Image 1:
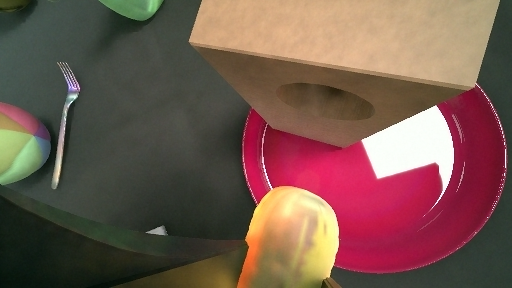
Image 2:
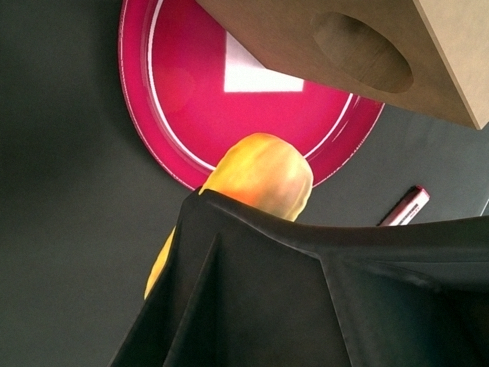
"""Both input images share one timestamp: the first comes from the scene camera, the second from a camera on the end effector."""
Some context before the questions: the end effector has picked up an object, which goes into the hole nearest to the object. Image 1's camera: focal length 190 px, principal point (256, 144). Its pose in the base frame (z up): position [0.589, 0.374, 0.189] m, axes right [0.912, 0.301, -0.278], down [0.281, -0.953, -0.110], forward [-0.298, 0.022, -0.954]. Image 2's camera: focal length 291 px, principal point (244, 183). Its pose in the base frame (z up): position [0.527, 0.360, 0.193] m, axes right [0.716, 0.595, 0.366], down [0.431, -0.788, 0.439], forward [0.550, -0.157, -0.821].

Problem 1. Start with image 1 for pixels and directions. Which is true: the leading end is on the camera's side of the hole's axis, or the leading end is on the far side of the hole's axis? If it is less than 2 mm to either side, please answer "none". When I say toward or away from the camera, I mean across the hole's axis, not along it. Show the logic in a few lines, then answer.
Image 1: leading end at (304, 189), hole at (321, 104)
Image 2: leading end at (291, 144), hole at (358, 56)
Let g be the gap along the axis, d the offset away from image 1's camera, and s the offset to the right in image 1
s ≈ 3.7 mm
In image 1 it looks 33.8 mm out along the axis: 0.95 g + 0.3 d - 0.01 s = 33.8
In image 2 it looks 0.3 mm across the axis (right is positive): -0.61 d + 0.79 s = 0.3
Solving: g = 34.3 mm, d = 4.3 mm
Final answer: far side
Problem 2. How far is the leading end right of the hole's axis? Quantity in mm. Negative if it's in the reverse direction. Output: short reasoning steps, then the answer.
Leading end at (304, 189), hole at (321, 104)
Gap along the axis ≈ 34.1 mm
Pushed straight in, it lands at (329, 109)
Its miss has a component of 9.6 px right
Scale that way ≈ 2.61 px/mm
Offset = 9.6 / 2.61 = 3.7 mm
Final answer: 3.7
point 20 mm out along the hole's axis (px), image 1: (306, 153)
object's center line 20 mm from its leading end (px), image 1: (290, 237)
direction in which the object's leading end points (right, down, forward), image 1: [0.30, -0.95, 0.02]
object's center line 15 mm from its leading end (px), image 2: (265, 178)
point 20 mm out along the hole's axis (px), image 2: (317, 108)
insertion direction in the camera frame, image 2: [0.59, -0.79, -0.16]
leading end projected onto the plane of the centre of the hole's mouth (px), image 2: (354, 62)
